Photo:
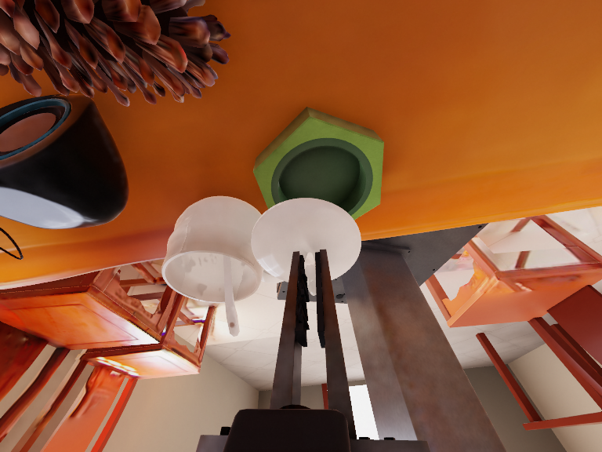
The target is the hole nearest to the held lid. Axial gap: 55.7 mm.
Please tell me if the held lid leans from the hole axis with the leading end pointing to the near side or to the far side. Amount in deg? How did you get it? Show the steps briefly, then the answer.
Leading end at (305, 245)
30 mm back along its center line: (305, 278)
If it were straight, that would be at (309, 283)
The difference has a component of 4.4 px to the near side
At about 0.96 px/mm, that's 4.4 / 0.96 = 4.6 mm
Its back end leans asin(4.6 / 30) = 9° that way, so its leading end points to the far side
Answer: Far side, 9°
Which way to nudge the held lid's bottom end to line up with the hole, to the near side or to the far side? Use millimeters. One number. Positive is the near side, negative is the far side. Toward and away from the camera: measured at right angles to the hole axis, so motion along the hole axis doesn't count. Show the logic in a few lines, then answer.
Leading end at (305, 245), hole at (321, 189)
Gap along the axis ≈ 55.7 mm
Pushed straight in, it lands at (301, 199)
Its miss has a component of 5.9 px to the far side
Scale that way ≈ 0.95 px/mm
Offset = 5.9 / 0.95 = 6.2 mm
Answer: +6.2
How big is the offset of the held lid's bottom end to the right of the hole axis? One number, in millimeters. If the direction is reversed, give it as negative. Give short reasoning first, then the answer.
Leading end at (305, 245), hole at (321, 189)
Gap along the axis ≈ 55.7 mm
Pushed straight in, it lands at (301, 199)
Its miss has a component of 22.3 px left
Scale that way ≈ 1.14 px/mm
Offset = 22.3 / 1.14 = 19.6 mm
Answer: -19.6
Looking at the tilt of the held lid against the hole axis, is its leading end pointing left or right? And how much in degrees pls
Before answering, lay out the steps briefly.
Leading end at (305, 245)
30 mm back along its center line: (305, 278)
If it were straight, that would be at (309, 283)
The difference has a component of 3.2 px left
At about 1.7 px/mm, that's 3.2 / 1.7 = 1.9 mm
Its back end leans asin(1.9 / 30) = 4° that way, so its leading end points right
Answer: Right, 4°
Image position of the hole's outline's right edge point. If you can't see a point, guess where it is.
(366, 181)
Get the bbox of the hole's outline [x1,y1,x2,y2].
[277, 145, 366, 222]
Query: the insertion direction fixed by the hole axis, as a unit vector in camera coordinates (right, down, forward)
[-0.06, -0.68, 0.73]
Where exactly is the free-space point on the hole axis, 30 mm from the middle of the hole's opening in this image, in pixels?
(327, 210)
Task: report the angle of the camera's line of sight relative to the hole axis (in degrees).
34°
